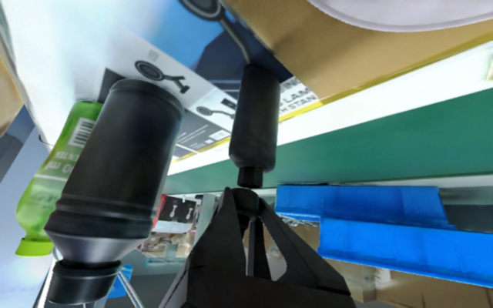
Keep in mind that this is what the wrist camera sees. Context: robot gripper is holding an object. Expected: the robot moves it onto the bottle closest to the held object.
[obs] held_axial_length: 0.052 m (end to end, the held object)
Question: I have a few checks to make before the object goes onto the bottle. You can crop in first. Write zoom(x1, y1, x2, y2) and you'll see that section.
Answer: zoom(200, 160, 300, 260)
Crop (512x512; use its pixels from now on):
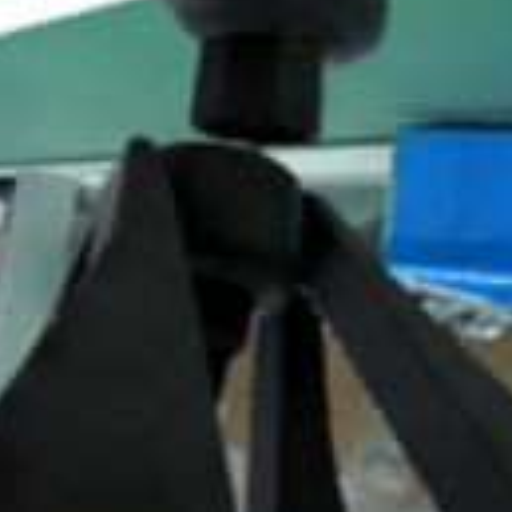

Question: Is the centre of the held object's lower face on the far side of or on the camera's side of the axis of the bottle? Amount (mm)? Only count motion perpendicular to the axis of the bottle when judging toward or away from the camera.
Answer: Hard to tell from this view: somewhere between 3.0 mm to the camera's side and 11.0 mm to the far side. A closer look or another angle would help.

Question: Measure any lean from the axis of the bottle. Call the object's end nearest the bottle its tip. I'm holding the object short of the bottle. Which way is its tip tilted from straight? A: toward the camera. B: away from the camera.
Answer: B

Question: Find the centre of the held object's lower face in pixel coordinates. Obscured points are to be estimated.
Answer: (216, 184)

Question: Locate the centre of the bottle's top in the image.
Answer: (255, 134)

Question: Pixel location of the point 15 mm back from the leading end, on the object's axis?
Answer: (203, 278)

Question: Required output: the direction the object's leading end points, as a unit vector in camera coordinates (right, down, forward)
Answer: [0.10, -0.75, 0.65]

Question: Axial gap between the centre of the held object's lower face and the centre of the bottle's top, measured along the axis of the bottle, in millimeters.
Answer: 8.4 mm

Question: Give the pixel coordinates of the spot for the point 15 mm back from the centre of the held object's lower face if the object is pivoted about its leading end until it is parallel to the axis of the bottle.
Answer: (202, 286)

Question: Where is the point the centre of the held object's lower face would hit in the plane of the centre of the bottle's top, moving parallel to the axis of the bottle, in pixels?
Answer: (223, 129)
